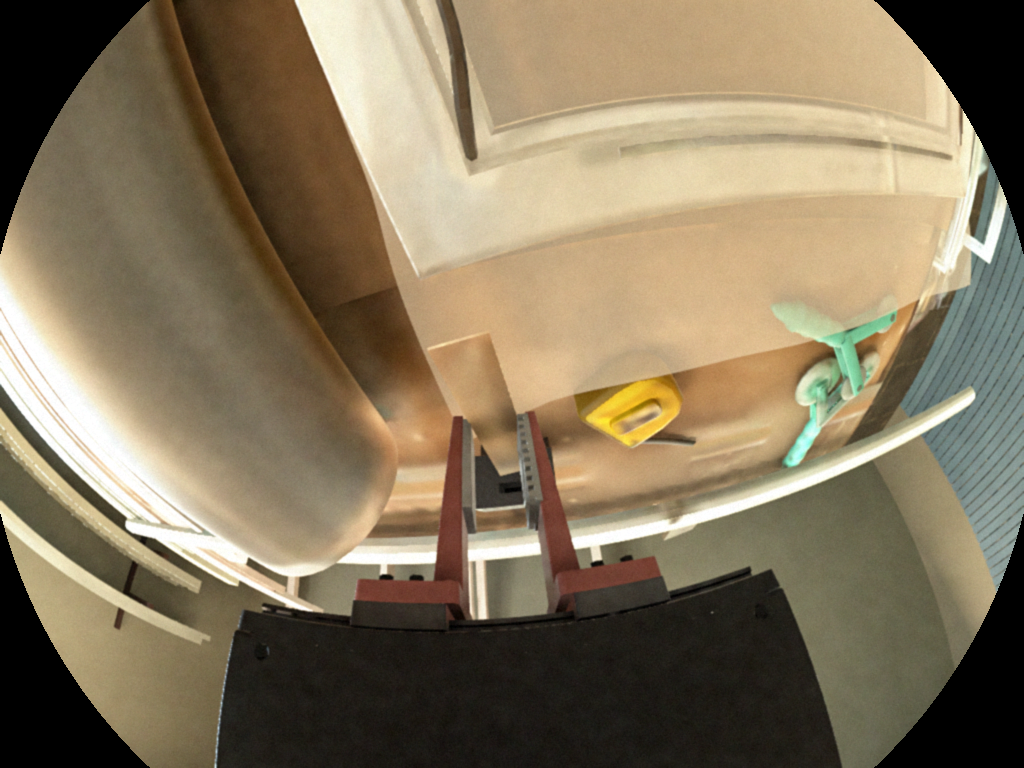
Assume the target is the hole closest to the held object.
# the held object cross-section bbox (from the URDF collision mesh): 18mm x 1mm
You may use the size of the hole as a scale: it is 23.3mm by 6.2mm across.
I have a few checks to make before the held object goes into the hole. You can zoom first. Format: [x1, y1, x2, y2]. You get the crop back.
[460, 410, 560, 510]
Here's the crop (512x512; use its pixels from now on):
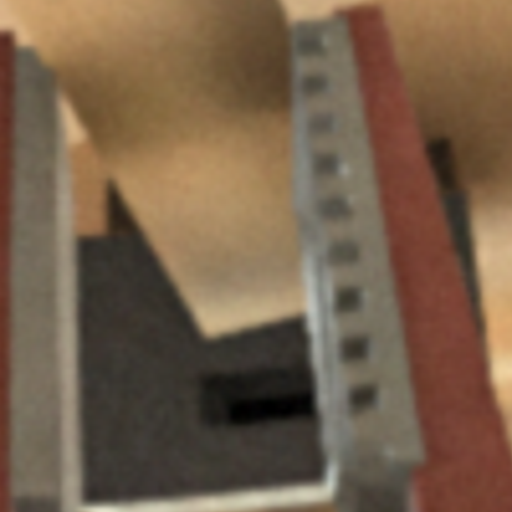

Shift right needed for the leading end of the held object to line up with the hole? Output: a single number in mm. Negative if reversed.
-1.6

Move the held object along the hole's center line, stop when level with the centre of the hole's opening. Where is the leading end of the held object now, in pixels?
[312, 347]

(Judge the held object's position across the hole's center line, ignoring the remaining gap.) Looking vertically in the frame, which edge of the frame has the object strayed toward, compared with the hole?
The top edge

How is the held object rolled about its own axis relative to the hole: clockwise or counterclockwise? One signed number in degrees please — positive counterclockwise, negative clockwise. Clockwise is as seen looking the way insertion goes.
7

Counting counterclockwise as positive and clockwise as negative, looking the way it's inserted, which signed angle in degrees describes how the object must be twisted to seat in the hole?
-7°

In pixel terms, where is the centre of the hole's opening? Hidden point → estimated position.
[298, 391]

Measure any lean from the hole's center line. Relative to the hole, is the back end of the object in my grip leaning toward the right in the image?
No

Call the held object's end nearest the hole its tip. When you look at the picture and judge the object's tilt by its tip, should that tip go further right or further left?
The tip should go further left.

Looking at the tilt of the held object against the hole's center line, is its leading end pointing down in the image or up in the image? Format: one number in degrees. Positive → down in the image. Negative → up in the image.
12

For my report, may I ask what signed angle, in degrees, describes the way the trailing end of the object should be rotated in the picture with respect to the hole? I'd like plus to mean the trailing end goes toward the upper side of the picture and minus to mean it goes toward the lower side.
-12°

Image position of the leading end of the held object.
[292, 310]

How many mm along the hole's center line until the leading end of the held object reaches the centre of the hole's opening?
Can't tell exactly when looking along the axis: roughly 21 to 44 mm. A look from the side would help.

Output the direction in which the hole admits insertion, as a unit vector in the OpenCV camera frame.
[0.09, 0.37, 0.92]

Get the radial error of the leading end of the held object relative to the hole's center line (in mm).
5.5
